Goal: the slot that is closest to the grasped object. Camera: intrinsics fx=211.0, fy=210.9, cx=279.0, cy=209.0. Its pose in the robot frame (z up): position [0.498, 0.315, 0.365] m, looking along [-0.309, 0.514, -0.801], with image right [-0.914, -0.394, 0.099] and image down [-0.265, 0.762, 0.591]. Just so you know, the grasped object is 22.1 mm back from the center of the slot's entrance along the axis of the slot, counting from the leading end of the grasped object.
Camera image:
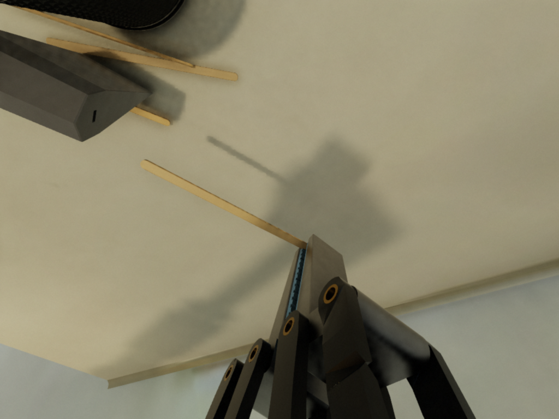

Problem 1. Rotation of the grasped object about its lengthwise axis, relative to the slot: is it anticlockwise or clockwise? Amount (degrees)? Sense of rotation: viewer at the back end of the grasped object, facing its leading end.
Unclear from this view: probably between 41° clockwise and 0°. A closer look or another angle would help.
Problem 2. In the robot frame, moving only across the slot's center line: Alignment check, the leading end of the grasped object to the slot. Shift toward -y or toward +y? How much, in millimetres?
-y, 9.6 mm
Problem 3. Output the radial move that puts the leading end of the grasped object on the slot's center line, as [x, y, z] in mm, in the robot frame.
[-1.5, -9.6, -4.0]
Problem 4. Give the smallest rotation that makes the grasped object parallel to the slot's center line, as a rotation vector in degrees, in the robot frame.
[-1, -5, 2]
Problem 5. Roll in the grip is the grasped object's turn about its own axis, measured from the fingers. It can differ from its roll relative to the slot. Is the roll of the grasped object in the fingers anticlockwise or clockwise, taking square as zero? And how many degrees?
Can't tell exactly from this view: somewhere between 42° clockwise and 2° clockwise. A closer look or another angle would help.
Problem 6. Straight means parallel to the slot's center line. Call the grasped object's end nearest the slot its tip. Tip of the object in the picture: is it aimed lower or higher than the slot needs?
higher
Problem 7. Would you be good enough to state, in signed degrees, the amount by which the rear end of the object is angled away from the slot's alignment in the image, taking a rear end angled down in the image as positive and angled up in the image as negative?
+5°
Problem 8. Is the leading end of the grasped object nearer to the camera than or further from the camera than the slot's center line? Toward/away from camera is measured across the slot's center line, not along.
Further
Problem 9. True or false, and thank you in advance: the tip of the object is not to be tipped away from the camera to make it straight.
True
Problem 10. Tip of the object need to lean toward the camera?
Yes
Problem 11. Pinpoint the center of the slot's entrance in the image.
(94, 116)
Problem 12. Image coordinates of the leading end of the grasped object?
(141, 162)
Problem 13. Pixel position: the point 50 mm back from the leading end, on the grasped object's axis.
(234, 210)
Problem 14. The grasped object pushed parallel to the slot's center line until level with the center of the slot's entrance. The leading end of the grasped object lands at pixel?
(86, 138)
